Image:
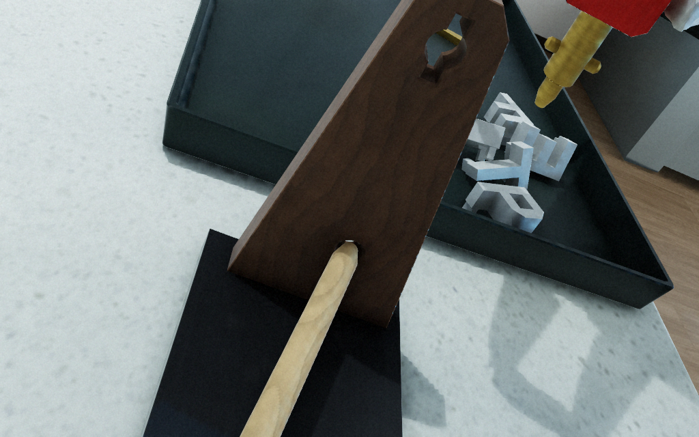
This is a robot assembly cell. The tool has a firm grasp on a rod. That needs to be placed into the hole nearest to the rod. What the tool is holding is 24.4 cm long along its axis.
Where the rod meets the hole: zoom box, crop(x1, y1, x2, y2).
crop(280, 180, 400, 300)
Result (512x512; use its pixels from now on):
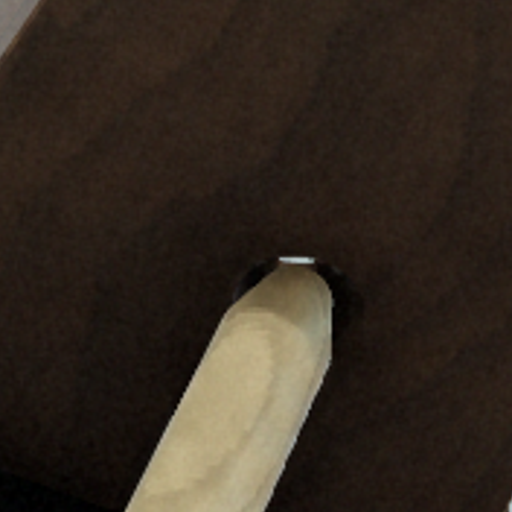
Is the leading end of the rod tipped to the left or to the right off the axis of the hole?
right
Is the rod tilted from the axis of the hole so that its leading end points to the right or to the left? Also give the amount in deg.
13.2° right
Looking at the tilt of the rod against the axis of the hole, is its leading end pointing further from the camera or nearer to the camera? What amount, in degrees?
3.1° further
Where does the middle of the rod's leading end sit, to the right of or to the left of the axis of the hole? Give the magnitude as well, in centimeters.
0.02 cm right
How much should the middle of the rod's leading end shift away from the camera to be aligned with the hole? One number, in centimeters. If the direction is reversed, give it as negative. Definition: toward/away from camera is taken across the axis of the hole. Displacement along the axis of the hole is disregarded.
0.31
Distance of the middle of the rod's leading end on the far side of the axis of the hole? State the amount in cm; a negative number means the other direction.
-0.31
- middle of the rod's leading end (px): [297, 295]
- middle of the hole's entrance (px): [293, 310]
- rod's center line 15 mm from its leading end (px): [238, 421]
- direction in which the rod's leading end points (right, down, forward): [0.27, -0.52, 0.81]
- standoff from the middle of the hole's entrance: 0.20 cm
